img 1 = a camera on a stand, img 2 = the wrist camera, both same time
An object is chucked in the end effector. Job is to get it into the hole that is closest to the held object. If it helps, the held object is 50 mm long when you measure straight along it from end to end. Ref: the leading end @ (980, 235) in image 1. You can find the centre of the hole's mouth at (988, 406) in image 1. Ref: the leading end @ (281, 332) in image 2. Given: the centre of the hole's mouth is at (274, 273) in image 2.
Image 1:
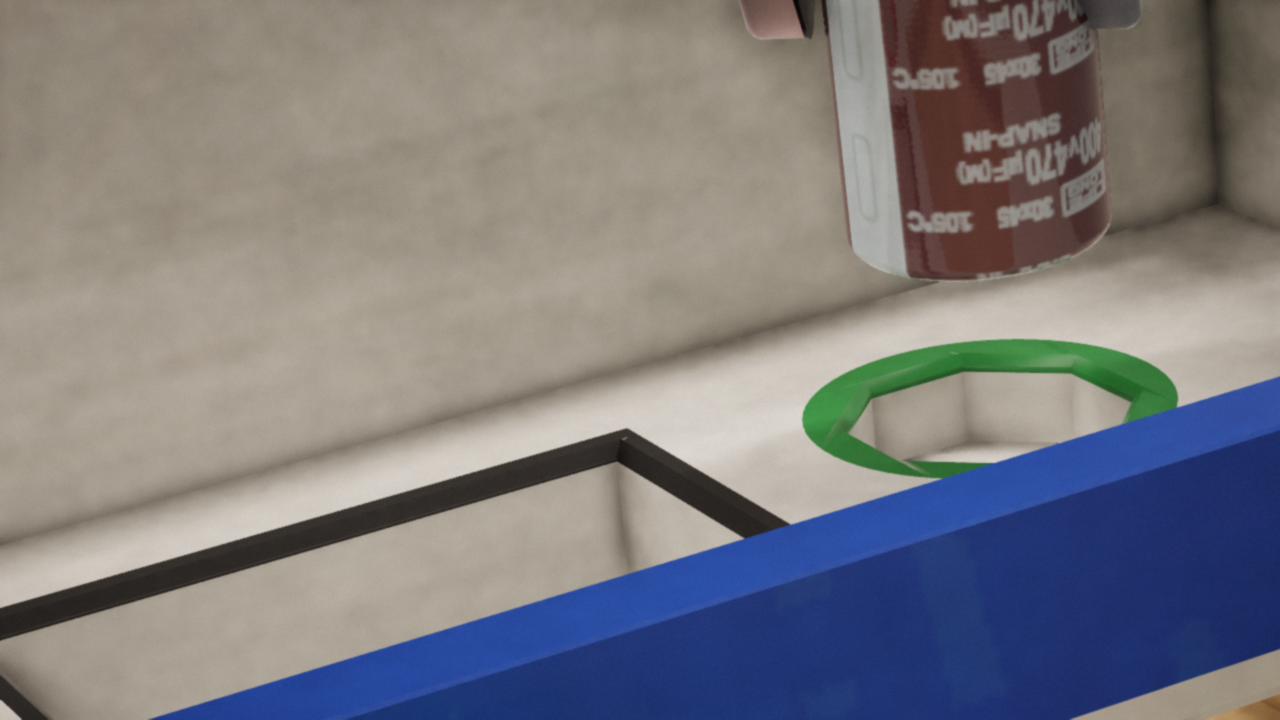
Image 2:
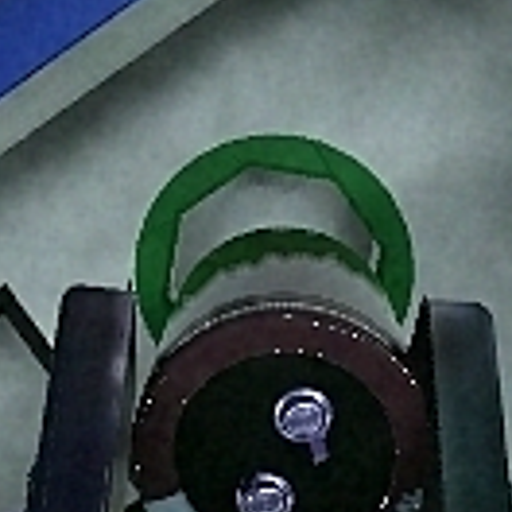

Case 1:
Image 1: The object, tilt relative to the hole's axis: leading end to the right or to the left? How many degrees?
2 degrees right

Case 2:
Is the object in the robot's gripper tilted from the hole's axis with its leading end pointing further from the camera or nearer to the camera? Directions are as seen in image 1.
Further

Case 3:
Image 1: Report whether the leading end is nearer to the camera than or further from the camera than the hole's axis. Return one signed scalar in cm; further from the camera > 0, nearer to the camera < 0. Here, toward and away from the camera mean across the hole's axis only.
-0.4

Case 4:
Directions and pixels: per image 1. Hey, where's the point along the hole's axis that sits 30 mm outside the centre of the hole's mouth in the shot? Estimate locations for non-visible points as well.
(972, 163)

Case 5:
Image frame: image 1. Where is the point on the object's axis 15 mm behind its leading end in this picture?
(968, 112)

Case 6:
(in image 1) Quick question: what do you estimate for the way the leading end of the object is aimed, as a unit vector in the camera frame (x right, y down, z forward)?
[0.12, 0.92, 0.38]

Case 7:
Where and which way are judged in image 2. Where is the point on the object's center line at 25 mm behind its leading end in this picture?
(282, 391)

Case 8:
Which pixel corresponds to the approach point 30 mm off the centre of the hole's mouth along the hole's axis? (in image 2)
(279, 316)

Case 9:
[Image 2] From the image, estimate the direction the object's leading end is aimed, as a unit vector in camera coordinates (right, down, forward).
[0.02, -0.06, 1.00]

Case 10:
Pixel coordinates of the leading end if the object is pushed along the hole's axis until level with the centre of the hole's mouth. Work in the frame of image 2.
(277, 298)

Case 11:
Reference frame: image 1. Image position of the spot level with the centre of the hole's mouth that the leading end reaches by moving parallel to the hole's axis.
(992, 418)

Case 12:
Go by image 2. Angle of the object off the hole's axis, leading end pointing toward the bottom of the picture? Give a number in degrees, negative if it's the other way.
-2

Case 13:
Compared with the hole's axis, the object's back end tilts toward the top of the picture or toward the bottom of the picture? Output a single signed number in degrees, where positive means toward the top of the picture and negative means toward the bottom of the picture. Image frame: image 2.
-2
